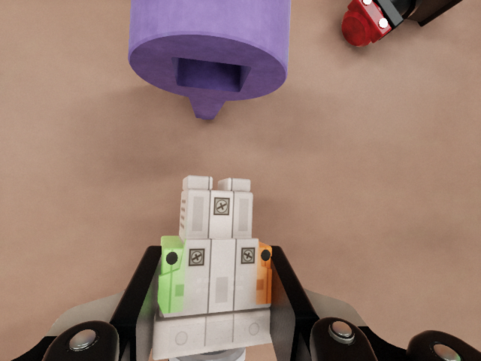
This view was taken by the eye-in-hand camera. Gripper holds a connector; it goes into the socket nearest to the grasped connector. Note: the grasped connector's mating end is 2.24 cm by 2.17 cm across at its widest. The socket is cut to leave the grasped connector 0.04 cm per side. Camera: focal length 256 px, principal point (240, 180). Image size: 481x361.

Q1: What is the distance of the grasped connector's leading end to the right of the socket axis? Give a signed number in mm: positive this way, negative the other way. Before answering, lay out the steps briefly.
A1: Leading end at (215, 178), socket at (210, 77)
Gap along the axis ≈ 33.2 mm
Pushed straight in, it lands at (220, 89)
Its miss has a component of 10.1 px to the right
Scale that way ≈ 2.87 px/mm
Offset = 10.1 / 2.87 = 3.5 mm
Answer: 3.5
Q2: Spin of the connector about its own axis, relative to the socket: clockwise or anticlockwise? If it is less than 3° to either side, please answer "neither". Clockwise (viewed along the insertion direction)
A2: Clockwise
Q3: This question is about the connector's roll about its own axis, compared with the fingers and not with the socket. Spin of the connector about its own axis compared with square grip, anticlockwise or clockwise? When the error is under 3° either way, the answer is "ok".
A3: Clockwise
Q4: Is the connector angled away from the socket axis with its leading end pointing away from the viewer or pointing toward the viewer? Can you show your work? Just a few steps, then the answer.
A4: Leading end at (215, 178)
50 mm back along its center line: (209, 318)
If it were straight, that would be at (209, 313)
The difference has a component of 5.6 px toward the viewer
At about 1.46 px/mm, that's 5.6 / 1.46 = 3.8 mm
Its tail end leans asin(3.8 / 50) = 4° that way, so its leading end points away from the viewer
Answer: Away
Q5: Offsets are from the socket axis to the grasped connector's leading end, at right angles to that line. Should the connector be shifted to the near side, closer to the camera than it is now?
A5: Yes
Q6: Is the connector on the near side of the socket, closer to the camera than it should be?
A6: No
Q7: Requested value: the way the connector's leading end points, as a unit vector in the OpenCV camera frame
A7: [0.04, -1.00, 0.08]
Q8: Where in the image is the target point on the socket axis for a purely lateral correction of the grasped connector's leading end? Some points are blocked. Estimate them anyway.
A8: (205, 177)
